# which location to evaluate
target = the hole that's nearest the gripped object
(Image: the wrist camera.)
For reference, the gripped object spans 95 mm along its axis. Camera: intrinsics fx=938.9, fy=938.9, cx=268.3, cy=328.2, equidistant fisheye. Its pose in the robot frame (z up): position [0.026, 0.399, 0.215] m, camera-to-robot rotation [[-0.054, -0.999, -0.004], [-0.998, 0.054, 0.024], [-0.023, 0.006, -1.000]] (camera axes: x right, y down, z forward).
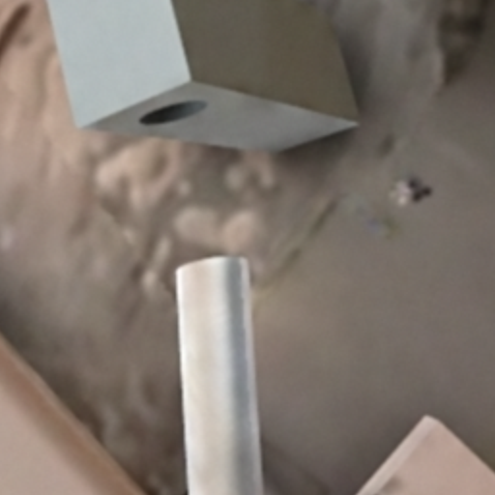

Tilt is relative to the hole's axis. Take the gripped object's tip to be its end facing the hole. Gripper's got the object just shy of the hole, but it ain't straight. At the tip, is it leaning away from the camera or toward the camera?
Away
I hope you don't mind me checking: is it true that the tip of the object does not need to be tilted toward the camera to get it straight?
No
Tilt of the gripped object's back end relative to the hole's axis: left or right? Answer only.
left
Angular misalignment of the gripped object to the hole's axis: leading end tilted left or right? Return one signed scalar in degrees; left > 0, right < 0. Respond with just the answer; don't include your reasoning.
-10.5
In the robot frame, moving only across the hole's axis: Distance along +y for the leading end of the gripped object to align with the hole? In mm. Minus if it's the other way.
1.1
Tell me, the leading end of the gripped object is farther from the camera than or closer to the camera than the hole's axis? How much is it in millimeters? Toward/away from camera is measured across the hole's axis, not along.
14.8 mm closer
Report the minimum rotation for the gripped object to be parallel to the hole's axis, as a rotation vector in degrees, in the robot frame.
[2, -12, 10]
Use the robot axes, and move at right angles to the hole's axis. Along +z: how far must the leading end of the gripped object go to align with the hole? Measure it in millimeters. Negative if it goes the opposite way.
-14.8
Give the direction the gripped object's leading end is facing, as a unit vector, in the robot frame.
[0.98, 0.03, -0.21]
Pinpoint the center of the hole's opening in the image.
(173,113)
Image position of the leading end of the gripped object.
(212,262)
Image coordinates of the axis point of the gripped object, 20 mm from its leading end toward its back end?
(221,396)
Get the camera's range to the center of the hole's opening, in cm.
15.9 cm
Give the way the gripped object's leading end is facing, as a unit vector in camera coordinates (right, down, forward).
[-0.07, -0.98, 0.20]
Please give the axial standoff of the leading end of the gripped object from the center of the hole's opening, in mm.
27.4
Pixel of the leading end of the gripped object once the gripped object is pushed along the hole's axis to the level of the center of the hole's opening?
(168,89)
